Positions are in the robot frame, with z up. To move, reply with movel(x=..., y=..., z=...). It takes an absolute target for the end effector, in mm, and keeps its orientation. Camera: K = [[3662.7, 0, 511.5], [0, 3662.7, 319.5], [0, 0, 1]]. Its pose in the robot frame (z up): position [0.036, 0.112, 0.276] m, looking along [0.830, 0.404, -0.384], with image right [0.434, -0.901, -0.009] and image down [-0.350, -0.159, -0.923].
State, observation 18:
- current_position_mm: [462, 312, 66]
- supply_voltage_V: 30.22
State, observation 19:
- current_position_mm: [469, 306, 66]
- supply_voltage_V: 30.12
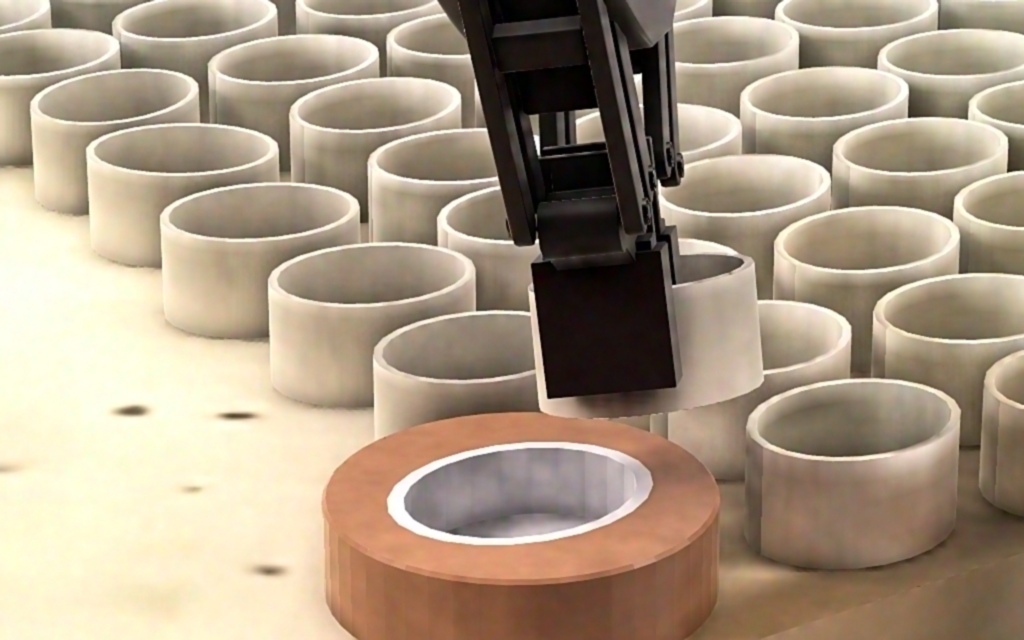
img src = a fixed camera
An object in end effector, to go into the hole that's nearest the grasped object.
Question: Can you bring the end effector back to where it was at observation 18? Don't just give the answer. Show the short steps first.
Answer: Now at [469, 306, 66]
Move by [-7, 6, 0]
x: 469 - 7 = 462
y: 306 + 6 = 312
z: 66 + 0 = 66
Answer: movel(x=462, y=312, z=66)
